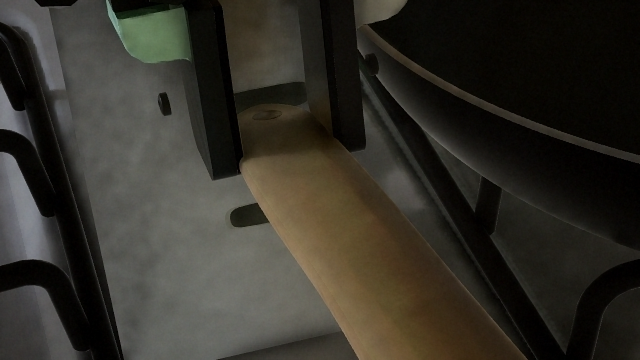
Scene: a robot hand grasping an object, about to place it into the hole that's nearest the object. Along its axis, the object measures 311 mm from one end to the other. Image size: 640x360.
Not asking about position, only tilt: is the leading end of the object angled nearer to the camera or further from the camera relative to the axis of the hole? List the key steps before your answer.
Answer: If it were straight, the object would be seen about 38° from end-on
It's seen about 18° from end-on
Its back end leans 38 - 18 = 20° nearer to the camera, so its leading end points further from the camera
So: further

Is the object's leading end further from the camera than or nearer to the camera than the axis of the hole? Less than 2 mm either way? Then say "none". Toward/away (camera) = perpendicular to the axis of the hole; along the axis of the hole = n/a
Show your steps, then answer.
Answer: Leading end at (260, 116), hole at (263, 100)
Gap along the axis ≈ 8.5 mm
Pushed straight in, it lands at (252, 94)
Its miss has a component of 9.3 px nearer to the camera
Scale that way ≈ 3.59 px/mm
Offset = 9.3 / 3.59 = 2.6 mm
So: nearer

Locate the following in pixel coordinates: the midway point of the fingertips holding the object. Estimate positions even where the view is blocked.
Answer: (279, 147)

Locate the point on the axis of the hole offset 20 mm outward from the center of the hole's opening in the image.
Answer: (284, 153)

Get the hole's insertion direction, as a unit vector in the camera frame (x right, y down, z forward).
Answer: [-0.26, -0.61, 0.75]

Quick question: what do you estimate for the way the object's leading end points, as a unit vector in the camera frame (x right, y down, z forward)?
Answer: [-0.24, -0.29, 0.93]

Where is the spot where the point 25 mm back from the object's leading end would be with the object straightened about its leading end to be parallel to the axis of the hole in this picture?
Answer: (288, 187)

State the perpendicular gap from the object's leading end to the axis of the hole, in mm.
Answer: 3.2 mm
